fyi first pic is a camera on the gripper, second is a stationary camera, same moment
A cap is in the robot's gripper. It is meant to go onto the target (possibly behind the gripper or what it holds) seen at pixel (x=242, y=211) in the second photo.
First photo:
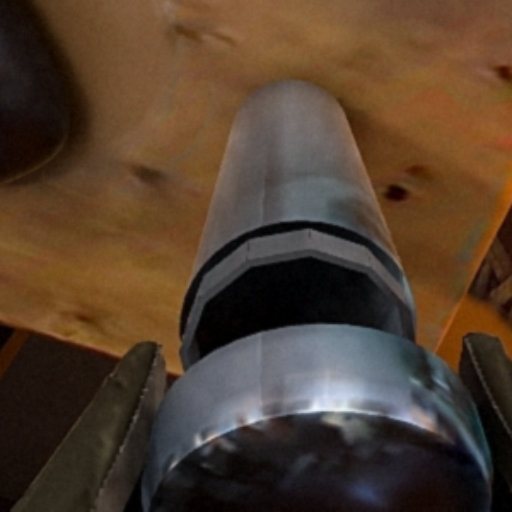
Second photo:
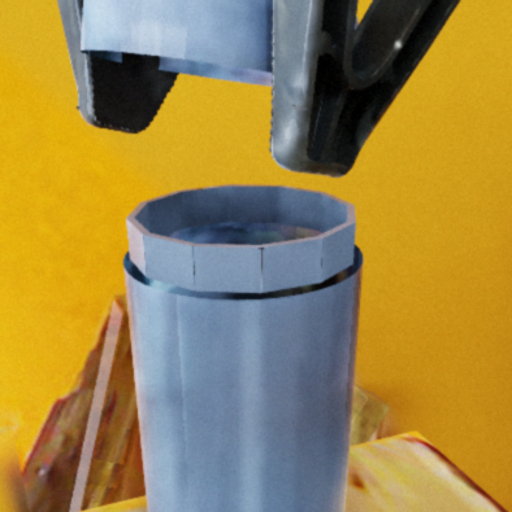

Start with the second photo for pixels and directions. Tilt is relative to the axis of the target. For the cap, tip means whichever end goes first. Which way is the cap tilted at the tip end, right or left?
Left

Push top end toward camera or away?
toward

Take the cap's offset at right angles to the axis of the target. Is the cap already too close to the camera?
Yes

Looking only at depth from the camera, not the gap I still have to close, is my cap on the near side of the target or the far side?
It's on the near side.

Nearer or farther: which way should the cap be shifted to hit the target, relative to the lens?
Farther

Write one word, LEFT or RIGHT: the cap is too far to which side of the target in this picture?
LEFT
